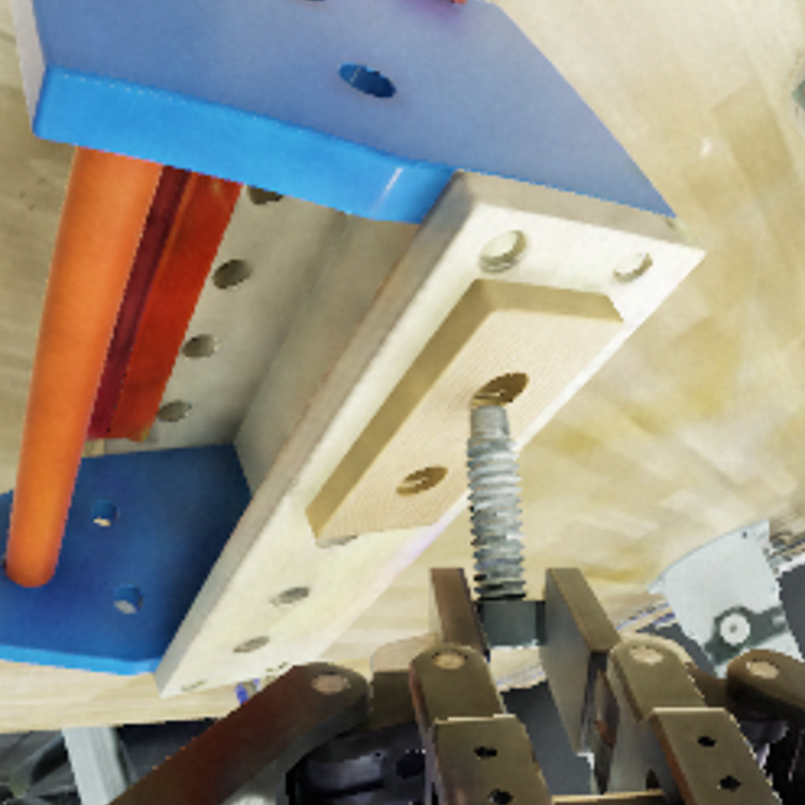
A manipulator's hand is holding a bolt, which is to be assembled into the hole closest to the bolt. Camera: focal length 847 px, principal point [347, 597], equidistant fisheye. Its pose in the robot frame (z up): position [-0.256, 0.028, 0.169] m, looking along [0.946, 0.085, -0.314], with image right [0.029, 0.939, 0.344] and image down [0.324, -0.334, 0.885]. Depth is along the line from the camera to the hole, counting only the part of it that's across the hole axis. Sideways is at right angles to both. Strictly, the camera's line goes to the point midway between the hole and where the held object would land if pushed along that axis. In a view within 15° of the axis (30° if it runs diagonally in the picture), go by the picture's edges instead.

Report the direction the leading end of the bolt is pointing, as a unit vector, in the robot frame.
[-0.23, 0.30, -0.93]

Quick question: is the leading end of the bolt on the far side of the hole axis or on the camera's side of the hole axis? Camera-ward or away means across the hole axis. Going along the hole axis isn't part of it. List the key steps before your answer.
Leading end at [487, 410], hole at [501, 391]
Gap along the axis ≈ 3.8 mm
Pushed straight in, it lands at [480, 396]
Its miss has a component of 5.1 px towards the camera
Scale that way ≈ 2.08 px/mm
Offset = 5.1 / 2.08 = 2.5 mm
Answer: Camera's side

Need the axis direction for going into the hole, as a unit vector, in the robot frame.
[0.00, 0.00, -1.00]

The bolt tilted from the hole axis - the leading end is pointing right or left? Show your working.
Leading end at [487, 410]
50 mm back along its center line: [503, 644]
If it were straight, that would be at [589, 618]
The difference has a component of 90.1 px left
At about 4.96 px/mm, that's 90.1 / 4.96 = 18.2 mm
Its rear end leans asin(18.2 / 50) = 21° that way, so its leading end points right
Answer: Right

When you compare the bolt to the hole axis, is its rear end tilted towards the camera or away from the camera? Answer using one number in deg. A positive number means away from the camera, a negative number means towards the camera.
+6

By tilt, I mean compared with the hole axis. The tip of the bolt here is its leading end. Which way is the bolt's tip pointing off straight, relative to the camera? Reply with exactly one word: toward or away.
toward

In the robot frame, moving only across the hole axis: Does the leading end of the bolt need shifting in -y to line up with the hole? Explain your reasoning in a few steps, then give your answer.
Move right ≈ 4.5 mm, along [-0.36, 0.93, 0.00]
Move away from the camera ≈ 2.4 mm, along [0.93, 0.36, 0.00]
y: 4.5 × 0.93 + 2.4 × 0.36 = 5.0 mm
Answer: No
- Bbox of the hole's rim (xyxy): [473, 372, 529, 409]
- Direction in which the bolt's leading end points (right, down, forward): [-0.04, -0.99, 0.10]
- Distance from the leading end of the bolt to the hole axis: 5.1 mm
